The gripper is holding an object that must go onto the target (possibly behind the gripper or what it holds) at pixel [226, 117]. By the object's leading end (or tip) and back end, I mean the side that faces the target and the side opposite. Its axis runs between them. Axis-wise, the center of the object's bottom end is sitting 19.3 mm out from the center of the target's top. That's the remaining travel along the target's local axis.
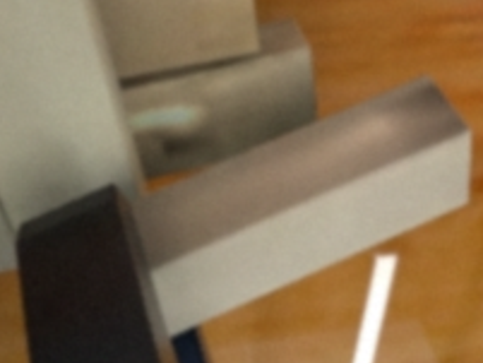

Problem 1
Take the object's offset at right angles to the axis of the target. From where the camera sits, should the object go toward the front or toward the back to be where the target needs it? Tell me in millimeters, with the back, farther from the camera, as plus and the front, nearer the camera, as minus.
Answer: -4 mm
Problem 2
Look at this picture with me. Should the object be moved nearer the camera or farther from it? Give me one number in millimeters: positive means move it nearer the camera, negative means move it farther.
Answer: +4 mm
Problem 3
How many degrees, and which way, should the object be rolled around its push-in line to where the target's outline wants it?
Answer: 8.6° clockwise.
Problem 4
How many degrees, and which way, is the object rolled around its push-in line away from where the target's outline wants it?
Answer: 8.6° counterclockwise.
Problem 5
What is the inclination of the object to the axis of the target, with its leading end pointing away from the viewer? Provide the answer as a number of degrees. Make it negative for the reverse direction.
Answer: -13.3
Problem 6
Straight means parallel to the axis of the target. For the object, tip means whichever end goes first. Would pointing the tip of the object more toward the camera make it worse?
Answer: Yes
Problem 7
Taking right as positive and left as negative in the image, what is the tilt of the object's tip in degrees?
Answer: -5.6°
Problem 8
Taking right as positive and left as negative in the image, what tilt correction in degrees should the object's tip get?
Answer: 5.6°
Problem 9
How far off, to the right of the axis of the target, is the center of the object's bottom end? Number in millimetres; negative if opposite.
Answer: +1
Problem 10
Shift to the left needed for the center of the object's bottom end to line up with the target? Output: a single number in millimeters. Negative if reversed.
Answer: +1
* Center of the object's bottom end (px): (250, 190)
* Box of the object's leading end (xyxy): [30, 71, 430, 297]
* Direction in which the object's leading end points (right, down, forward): [-0.34, -0.67, 0.66]
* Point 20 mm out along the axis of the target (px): (242, 178)
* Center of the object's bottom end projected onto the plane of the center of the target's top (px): (234, 131)
